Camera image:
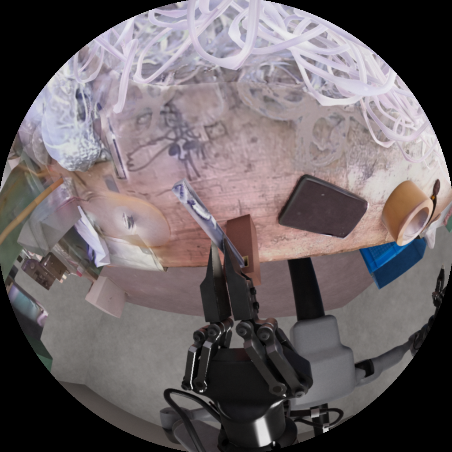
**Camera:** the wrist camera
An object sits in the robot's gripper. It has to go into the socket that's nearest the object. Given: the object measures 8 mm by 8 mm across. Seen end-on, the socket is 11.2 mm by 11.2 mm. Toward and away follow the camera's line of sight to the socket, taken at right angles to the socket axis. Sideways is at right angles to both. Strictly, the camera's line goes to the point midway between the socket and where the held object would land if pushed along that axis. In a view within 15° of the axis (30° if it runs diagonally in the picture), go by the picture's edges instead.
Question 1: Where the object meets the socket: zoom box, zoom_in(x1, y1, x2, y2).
zoom_in(200, 200, 300, 300)
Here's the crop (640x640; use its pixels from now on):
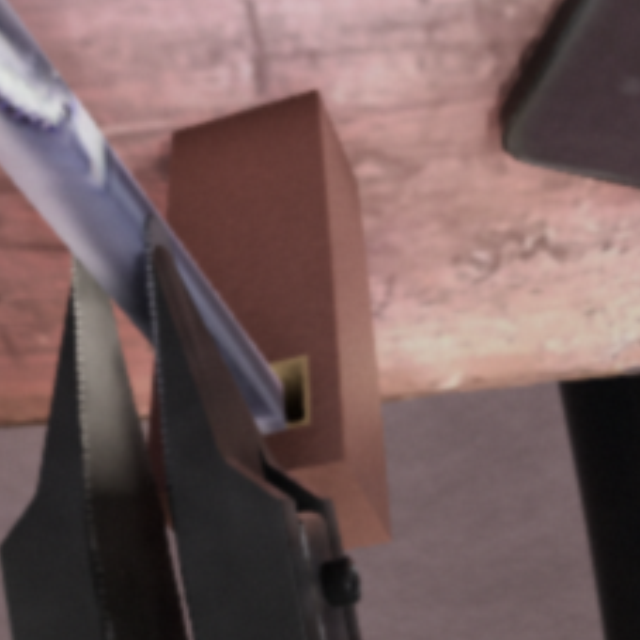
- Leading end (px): (259,413)
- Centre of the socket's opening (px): (269,397)
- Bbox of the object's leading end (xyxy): [233, 384, 286, 442]
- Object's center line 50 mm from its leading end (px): (95,205)
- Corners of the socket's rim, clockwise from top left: (235,375), (302,360), (304,420), (234,434)
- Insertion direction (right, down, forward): [0.41, 0.69, 0.60]
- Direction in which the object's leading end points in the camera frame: [0.44, 0.64, 0.63]
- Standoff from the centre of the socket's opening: 4 mm
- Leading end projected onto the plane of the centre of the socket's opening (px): (269,427)
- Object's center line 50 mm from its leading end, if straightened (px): (110,186)
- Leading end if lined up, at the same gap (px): (259,382)
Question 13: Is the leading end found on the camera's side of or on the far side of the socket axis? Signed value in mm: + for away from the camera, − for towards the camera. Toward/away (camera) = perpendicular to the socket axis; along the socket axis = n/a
-5
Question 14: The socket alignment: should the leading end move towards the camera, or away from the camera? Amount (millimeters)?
Away, 5 mm
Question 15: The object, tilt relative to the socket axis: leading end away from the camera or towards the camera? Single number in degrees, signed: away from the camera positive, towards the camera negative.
2
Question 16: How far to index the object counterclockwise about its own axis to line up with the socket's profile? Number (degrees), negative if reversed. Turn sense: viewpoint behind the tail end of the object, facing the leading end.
-3
